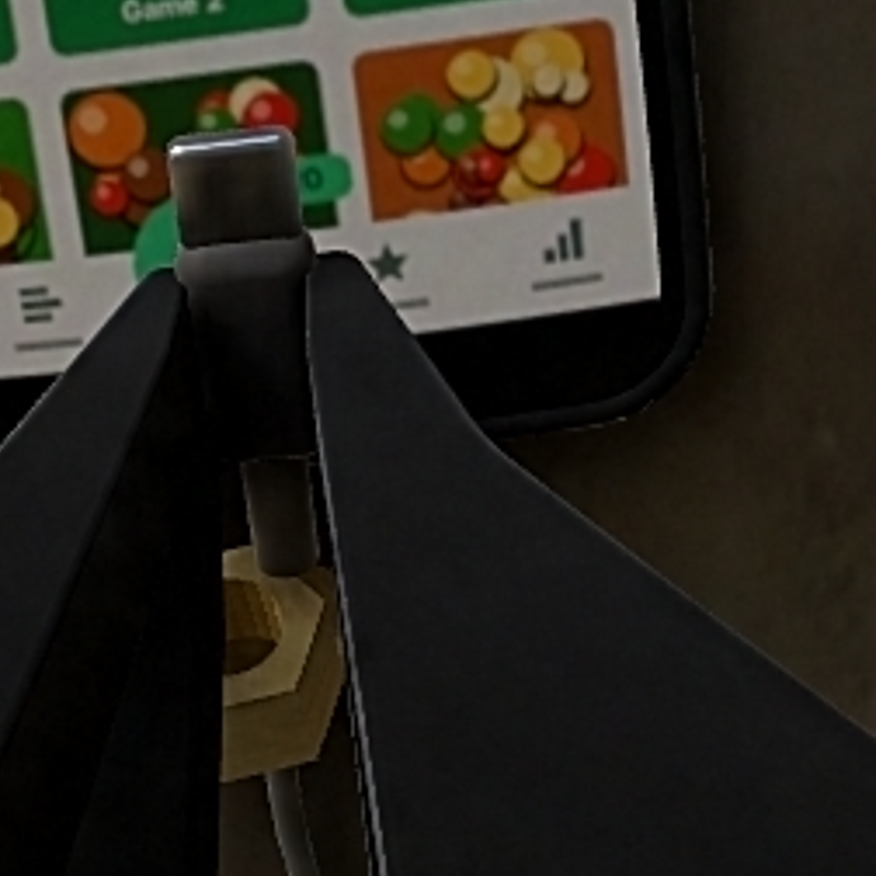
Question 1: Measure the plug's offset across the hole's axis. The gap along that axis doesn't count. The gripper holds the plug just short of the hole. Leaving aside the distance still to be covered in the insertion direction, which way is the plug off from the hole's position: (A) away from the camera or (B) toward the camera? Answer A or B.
A

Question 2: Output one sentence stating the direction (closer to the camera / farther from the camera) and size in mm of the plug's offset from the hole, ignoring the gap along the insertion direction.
The plug is 3.2 mm farther from the camera.

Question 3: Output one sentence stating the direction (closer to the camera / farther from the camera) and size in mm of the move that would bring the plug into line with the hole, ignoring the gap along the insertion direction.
Move it 3.2 mm closer to the camera.

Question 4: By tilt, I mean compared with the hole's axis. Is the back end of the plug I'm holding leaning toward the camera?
No.

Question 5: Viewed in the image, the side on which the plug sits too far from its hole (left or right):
Right

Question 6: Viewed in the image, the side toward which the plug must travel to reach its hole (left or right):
Left

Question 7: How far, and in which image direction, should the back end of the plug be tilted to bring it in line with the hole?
5.2° to the left

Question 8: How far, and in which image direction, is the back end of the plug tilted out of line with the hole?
5.2° to the right
